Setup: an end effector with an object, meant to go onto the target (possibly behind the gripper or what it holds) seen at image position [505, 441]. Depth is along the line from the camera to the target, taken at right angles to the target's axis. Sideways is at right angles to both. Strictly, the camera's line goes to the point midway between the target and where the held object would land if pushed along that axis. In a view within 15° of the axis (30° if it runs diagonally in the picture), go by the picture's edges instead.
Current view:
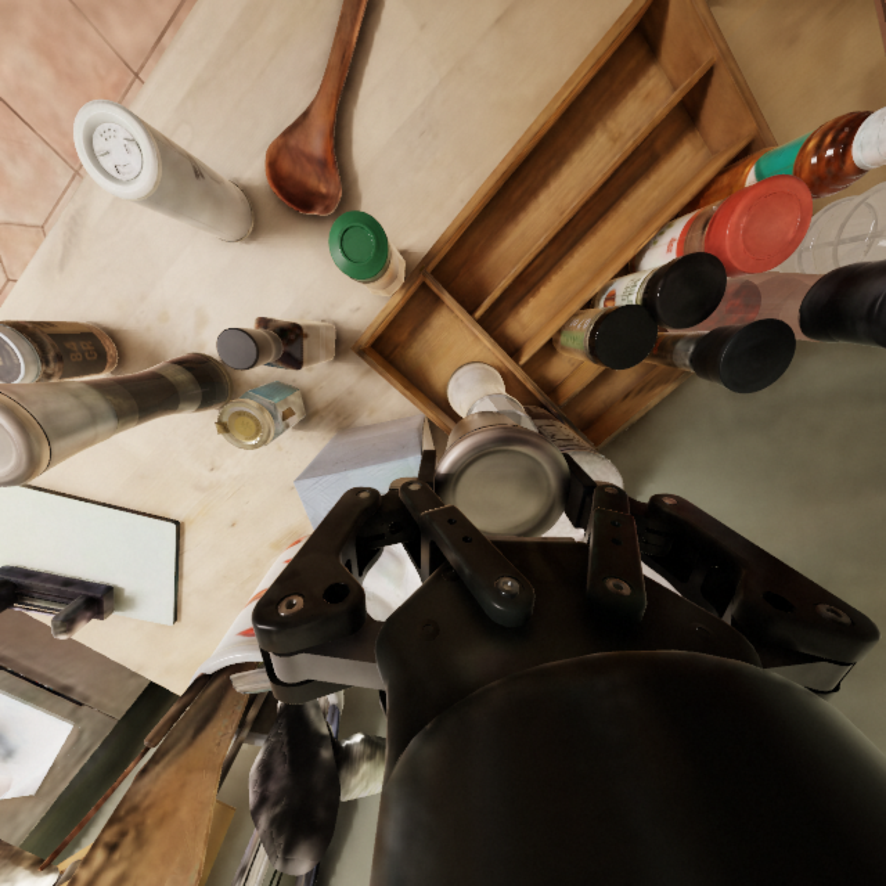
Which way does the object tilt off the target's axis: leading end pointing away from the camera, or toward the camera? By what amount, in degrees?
Away, 0.6 degrees

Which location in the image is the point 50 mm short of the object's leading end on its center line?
(498, 484)

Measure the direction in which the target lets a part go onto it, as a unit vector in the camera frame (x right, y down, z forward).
[-0.02, -0.36, 0.93]

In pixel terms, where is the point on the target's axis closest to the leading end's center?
(507, 443)

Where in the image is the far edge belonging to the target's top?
(518, 467)

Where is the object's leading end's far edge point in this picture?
(500, 476)

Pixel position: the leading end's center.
(484, 446)
